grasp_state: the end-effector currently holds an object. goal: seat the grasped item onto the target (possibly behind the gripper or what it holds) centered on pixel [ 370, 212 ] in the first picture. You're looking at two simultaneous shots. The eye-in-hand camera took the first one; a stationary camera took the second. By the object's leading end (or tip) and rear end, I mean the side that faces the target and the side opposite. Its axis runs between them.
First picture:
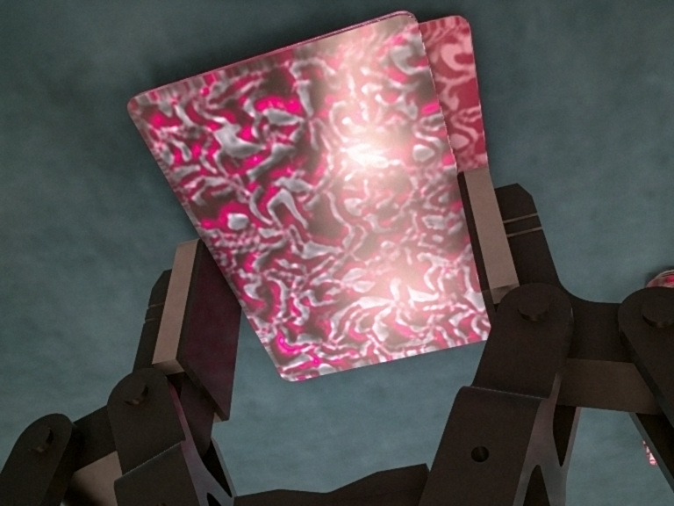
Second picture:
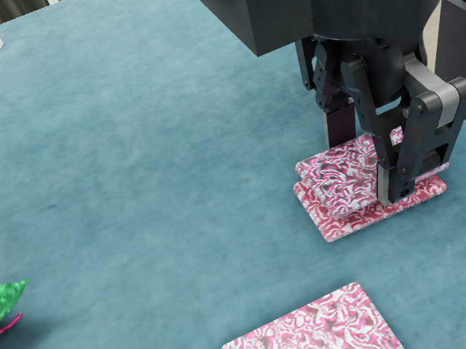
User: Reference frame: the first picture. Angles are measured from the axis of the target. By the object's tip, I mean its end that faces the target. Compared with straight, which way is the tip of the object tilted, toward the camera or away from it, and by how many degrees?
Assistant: Away from the camera, 3°
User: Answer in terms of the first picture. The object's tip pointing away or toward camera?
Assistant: away
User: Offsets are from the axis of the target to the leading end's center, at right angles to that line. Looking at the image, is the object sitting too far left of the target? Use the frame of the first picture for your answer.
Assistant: Yes
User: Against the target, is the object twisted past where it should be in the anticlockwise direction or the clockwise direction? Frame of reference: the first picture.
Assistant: anticlockwise
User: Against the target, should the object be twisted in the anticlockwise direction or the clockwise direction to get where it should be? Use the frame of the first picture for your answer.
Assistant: clockwise
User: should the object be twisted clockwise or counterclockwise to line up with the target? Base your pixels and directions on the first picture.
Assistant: clockwise
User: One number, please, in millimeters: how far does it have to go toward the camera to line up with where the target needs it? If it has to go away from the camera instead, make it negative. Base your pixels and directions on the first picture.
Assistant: -5 mm
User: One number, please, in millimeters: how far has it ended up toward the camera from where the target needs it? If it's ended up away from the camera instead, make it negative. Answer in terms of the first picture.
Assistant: +5 mm
